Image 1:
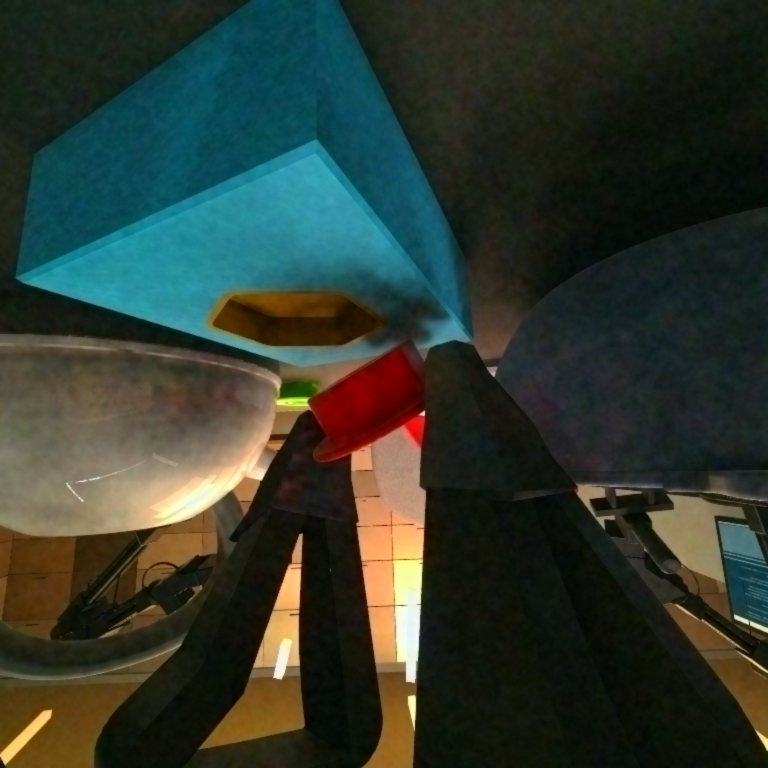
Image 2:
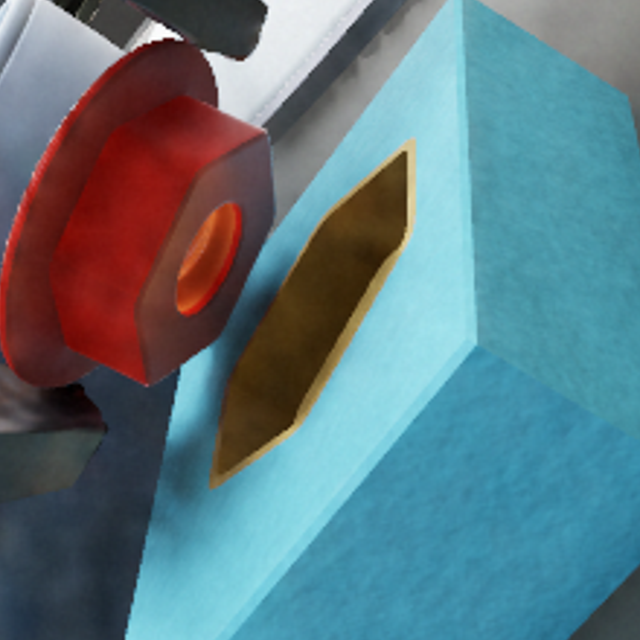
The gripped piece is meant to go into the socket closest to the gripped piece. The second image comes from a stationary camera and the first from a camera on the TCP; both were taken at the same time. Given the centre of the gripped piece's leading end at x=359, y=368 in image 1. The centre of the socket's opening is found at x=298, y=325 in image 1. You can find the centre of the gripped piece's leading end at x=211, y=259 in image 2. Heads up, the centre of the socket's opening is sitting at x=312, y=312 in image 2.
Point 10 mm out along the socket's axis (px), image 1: x=298, y=373
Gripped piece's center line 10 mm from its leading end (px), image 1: x=382, y=406
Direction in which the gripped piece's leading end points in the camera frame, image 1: [-0.51, -0.86, -0.09]
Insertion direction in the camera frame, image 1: [-0.04, -0.98, 0.18]
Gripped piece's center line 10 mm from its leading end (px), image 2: x=125, y=219
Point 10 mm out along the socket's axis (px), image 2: x=217, y=256
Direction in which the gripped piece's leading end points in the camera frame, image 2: [0.85, 0.38, -0.36]
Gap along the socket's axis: 7.7 mm
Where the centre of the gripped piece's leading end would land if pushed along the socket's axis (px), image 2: x=278, y=299
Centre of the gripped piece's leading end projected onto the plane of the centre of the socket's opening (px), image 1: x=358, y=335

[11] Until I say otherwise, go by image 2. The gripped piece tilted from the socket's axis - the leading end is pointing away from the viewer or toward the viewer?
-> Toward

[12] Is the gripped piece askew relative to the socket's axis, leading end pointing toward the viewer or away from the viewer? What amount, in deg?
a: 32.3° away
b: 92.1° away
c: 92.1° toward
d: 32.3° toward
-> d

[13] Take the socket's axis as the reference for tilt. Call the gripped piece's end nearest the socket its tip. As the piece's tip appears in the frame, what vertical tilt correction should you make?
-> Tip tilted down

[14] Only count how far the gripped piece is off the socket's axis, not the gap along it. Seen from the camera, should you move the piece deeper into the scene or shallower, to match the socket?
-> Shallower

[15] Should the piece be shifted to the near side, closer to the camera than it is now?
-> Yes
